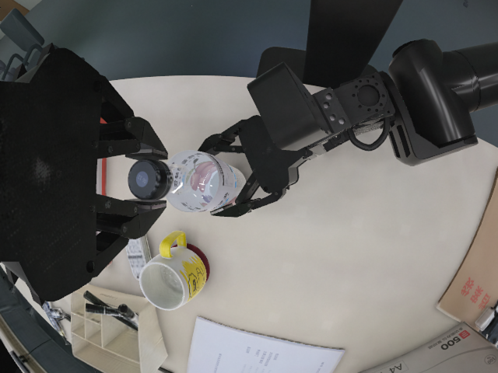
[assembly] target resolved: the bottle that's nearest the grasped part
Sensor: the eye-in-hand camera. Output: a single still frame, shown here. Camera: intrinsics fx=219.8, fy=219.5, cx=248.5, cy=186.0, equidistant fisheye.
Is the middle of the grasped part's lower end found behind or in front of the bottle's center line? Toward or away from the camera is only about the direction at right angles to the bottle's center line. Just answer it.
behind
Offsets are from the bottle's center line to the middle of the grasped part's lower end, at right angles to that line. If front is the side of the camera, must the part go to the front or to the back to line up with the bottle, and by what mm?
To the front, 4.4 mm.
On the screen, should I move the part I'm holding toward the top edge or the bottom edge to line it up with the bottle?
top
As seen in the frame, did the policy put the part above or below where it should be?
Below
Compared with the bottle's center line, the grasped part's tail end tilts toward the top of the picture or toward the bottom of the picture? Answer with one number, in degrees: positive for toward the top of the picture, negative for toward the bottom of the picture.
-1.3
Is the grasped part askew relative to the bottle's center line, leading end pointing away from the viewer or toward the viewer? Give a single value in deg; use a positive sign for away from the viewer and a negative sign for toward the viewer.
-0.1
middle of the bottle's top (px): (170, 178)
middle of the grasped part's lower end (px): (156, 179)
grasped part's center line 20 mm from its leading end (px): (142, 179)
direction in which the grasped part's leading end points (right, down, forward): [0.16, 0.01, 0.99]
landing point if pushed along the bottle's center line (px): (165, 180)
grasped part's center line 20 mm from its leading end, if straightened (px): (142, 178)
